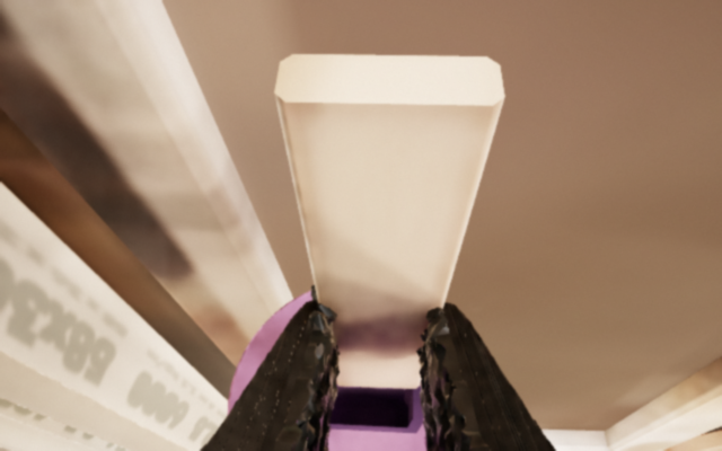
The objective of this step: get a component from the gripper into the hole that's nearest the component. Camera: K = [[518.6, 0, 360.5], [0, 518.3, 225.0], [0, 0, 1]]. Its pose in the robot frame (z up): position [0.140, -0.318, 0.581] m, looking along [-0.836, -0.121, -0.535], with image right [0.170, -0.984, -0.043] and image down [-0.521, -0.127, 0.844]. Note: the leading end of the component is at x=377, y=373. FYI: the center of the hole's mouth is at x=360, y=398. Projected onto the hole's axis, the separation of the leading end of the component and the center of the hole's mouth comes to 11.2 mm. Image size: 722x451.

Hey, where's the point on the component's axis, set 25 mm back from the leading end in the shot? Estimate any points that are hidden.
x=379, y=330
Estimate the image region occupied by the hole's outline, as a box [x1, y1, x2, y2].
[305, 371, 413, 428]
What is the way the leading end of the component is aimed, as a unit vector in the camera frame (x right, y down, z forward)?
[0.02, 0.54, 0.84]
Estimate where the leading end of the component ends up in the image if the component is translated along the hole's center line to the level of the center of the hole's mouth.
x=377, y=388
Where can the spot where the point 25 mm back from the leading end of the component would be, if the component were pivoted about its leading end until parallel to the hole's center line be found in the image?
x=377, y=330
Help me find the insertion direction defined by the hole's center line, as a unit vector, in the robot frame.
[-0.98, -0.20, 0.00]
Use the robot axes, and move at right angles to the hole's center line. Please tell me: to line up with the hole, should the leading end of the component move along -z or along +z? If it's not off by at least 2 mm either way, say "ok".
+z
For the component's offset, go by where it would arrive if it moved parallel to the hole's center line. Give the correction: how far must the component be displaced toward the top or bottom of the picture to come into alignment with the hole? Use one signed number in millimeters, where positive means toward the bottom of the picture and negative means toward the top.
+2 mm
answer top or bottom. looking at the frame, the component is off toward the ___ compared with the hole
top
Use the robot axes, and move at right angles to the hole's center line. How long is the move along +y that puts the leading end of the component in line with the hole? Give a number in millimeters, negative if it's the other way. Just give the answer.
4
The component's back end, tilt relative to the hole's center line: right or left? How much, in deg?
1 deg right
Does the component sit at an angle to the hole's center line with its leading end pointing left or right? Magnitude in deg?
1 deg left
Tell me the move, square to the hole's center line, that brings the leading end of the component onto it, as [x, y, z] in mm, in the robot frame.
[-0.8, 3.8, 2.5]
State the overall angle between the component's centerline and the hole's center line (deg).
1
